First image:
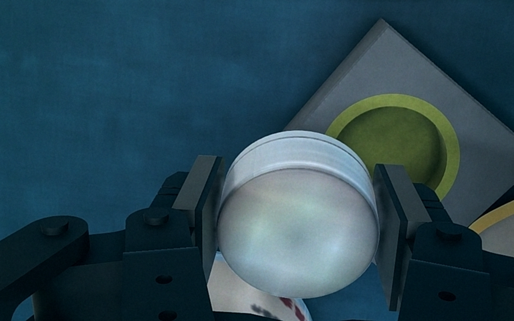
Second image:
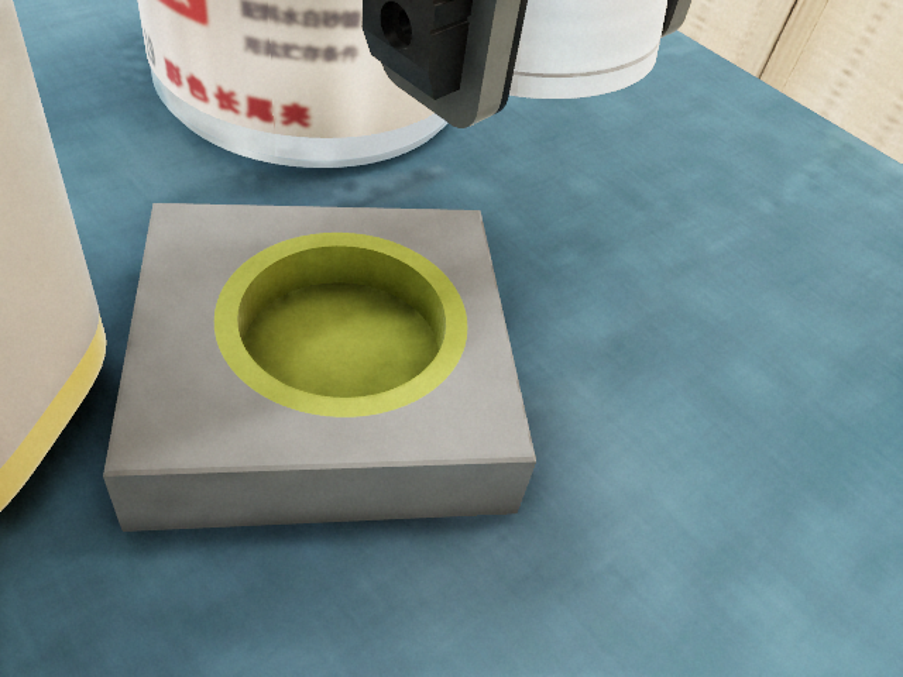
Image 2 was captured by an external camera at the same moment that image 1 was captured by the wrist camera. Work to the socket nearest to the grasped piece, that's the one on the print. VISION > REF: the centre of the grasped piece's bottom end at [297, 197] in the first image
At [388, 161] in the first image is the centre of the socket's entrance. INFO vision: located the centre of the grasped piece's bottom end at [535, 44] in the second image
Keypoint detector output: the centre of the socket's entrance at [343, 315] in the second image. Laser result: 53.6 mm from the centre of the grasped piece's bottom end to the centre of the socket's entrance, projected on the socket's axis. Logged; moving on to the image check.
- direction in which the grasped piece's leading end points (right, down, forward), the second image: [-0.03, 0.74, 0.68]
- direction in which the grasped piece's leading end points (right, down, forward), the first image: [0.07, -0.48, 0.87]
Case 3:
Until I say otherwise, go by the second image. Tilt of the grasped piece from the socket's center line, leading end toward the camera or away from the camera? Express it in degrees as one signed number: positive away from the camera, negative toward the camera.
-5
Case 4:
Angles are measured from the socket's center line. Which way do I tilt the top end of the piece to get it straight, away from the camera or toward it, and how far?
Toward the camera, 5 degrees
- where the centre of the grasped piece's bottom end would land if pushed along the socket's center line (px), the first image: [298, 135]
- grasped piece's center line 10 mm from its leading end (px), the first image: [297, 218]
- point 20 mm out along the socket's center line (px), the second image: [347, 241]
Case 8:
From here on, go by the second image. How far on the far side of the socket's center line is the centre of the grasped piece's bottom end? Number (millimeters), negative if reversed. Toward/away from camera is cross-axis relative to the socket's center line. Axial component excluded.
19
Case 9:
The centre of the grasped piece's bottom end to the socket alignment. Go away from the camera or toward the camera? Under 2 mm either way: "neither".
toward
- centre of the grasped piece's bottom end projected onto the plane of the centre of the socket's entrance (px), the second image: [485, 271]
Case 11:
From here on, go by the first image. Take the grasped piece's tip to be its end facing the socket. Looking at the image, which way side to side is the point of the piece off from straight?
Right
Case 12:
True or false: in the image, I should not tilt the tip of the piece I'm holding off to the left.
False
